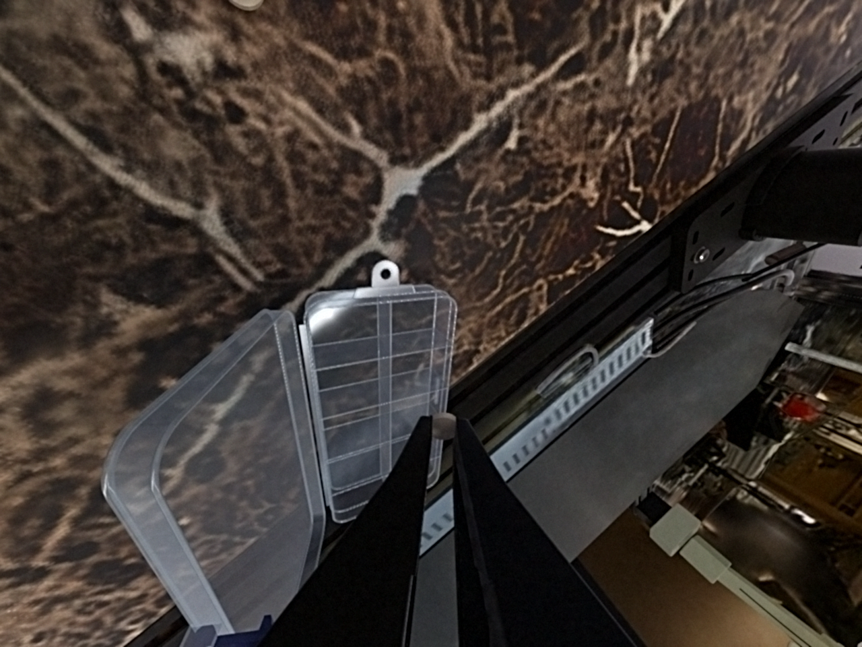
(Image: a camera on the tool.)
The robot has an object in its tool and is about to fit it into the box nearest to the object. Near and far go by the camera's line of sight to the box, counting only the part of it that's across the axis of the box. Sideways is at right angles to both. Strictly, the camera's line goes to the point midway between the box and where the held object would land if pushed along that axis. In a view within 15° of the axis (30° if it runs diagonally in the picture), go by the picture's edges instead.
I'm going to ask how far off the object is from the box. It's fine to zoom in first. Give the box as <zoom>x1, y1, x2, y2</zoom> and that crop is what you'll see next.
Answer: <zoom>290, 300, 510, 520</zoom>
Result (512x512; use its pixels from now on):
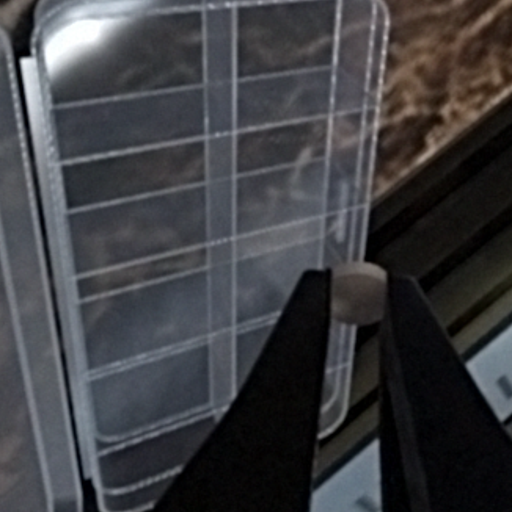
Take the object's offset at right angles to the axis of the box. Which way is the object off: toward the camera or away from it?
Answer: Toward the camera, 19.8 mm.
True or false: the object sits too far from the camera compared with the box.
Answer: False
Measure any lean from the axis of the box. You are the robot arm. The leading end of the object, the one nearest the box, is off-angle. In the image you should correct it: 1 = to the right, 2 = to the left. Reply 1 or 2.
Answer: 2
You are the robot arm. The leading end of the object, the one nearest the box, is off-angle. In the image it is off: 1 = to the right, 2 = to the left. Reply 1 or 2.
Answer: 1
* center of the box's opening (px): [301, 264]
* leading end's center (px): [356, 282]
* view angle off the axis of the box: 49 degrees
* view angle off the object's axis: 47 degrees
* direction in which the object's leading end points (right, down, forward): [0.02, -0.46, 0.89]
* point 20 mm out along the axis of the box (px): [342, 334]
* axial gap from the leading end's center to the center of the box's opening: 27.3 mm
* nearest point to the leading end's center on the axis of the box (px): [359, 364]
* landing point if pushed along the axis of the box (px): [294, 189]
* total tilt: 26 degrees
